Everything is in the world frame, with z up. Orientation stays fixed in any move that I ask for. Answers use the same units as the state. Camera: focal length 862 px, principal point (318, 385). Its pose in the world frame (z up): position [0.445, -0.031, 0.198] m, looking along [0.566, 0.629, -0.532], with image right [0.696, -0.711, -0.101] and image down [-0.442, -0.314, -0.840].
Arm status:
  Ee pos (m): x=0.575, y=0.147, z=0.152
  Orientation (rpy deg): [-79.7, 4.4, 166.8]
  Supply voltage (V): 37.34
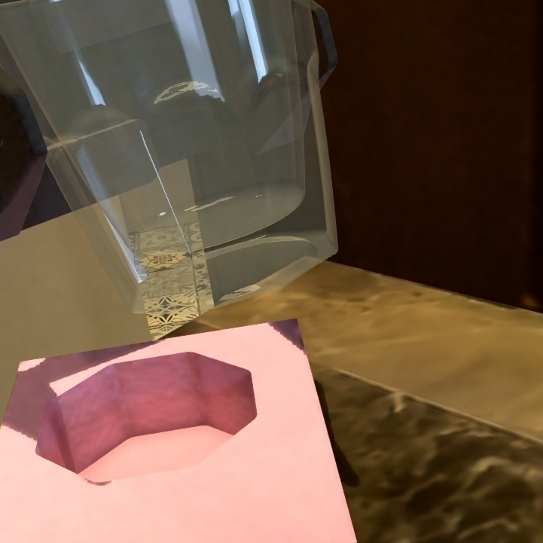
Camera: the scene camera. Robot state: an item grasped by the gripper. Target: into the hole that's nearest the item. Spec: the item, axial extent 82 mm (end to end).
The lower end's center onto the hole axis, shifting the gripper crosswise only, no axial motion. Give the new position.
x=0.557, y=0.182, z=0.152

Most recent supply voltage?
37.34 V
